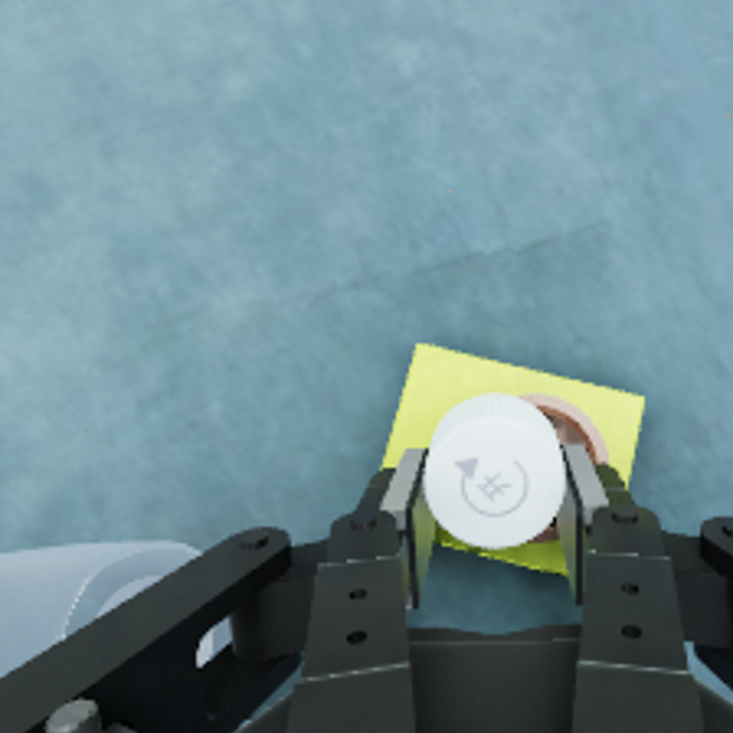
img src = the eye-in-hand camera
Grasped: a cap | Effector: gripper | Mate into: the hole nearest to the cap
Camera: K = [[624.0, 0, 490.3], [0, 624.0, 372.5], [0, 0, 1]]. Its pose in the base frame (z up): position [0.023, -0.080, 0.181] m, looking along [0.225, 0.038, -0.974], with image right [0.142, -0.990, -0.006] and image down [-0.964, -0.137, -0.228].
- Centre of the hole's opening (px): [535, 466]
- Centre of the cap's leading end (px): [494, 455]
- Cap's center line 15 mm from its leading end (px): [494, 479]
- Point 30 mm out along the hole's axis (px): [544, 454]

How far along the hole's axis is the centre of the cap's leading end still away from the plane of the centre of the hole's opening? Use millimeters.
Hard to tell from nearly end-on: roughly 0 to 15 mm. A look from the side would help.
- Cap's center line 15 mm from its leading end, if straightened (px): [494, 448]
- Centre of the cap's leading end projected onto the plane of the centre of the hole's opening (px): [494, 459]
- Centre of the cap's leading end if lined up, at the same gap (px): [538, 462]

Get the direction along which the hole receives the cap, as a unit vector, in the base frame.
[0.00, 0.00, -1.00]

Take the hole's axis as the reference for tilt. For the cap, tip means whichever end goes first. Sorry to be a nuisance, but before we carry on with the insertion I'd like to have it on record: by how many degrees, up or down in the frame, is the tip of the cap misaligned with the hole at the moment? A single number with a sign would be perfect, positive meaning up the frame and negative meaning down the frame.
+26°

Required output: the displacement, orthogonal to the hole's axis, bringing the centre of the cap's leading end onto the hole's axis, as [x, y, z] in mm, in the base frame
[-0.2, -11.0, 0.0]
